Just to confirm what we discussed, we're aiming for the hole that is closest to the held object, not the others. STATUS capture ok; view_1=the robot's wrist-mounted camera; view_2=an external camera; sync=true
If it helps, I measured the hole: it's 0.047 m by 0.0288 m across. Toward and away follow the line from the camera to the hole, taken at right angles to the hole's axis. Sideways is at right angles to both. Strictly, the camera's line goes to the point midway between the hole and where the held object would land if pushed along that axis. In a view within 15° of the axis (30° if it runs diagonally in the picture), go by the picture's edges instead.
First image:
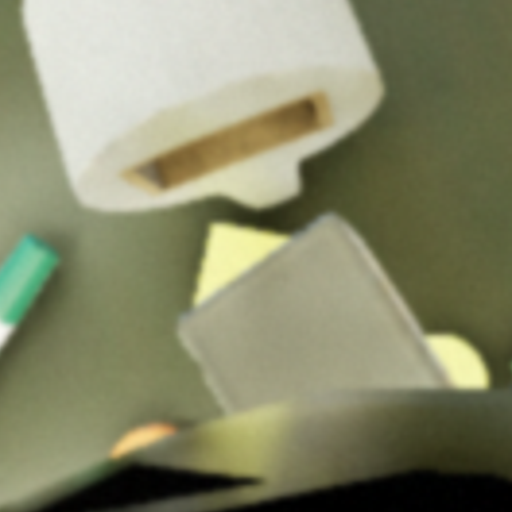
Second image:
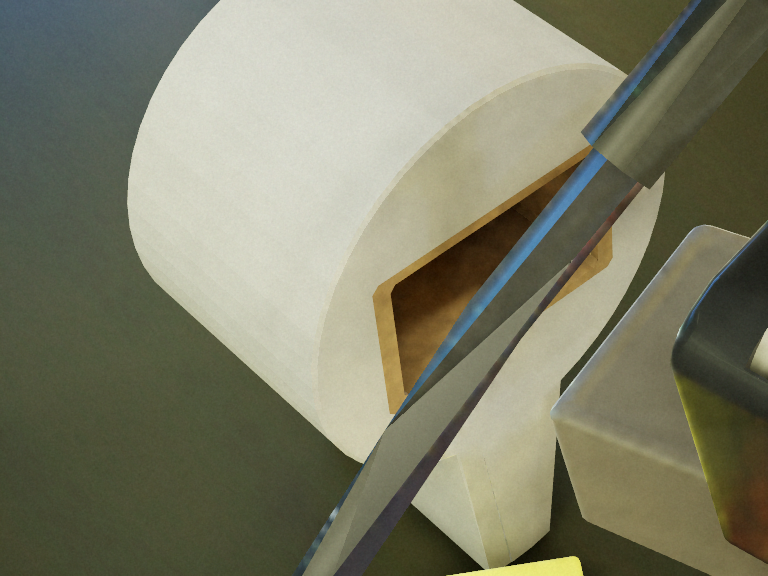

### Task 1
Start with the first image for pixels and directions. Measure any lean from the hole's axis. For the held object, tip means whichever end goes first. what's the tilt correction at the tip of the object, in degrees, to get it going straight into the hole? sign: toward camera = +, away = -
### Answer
+10°

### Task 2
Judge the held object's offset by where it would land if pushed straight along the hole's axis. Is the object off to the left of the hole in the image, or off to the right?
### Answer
It's off to the left.

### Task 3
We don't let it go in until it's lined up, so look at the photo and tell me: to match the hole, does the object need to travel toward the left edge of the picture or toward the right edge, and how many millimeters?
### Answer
Toward the right edge, 2.3 mm

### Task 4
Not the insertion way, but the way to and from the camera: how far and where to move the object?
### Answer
5.9 mm farther from the camera

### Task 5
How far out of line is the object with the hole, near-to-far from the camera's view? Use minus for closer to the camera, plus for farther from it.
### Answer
-5.9 mm

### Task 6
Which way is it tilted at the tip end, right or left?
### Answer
left

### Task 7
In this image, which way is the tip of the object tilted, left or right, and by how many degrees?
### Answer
Left, 12 degrees

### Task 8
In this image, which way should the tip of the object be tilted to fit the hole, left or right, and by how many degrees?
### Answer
Right, 12 degrees
